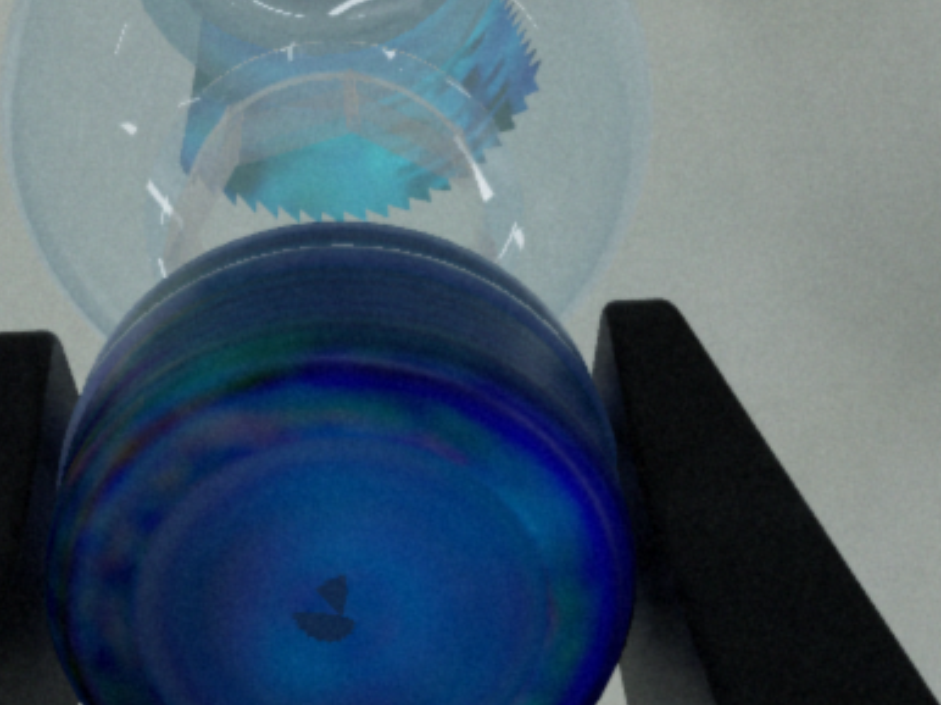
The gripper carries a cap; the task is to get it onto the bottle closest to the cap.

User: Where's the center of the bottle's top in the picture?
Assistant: (336, 279)
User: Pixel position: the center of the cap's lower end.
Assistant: (340, 461)
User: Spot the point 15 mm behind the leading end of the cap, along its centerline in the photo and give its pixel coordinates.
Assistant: (342, 609)
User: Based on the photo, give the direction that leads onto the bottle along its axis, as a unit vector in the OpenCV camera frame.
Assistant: [-0.05, -0.41, 0.91]
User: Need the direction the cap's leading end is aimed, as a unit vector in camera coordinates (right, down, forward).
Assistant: [-0.03, -0.41, 0.91]
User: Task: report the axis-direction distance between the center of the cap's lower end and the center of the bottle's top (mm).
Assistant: 31 mm
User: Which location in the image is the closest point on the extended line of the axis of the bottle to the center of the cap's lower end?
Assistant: (348, 487)
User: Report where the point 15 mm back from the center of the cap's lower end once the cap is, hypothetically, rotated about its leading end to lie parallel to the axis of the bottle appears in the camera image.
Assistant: (347, 608)
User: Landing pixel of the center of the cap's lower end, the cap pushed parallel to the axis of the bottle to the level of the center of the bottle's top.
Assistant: (330, 257)
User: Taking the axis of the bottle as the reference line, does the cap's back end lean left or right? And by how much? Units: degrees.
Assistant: Left, 1°
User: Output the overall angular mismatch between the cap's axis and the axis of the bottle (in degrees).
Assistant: 1°
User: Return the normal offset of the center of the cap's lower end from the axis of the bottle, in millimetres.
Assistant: 2 mm
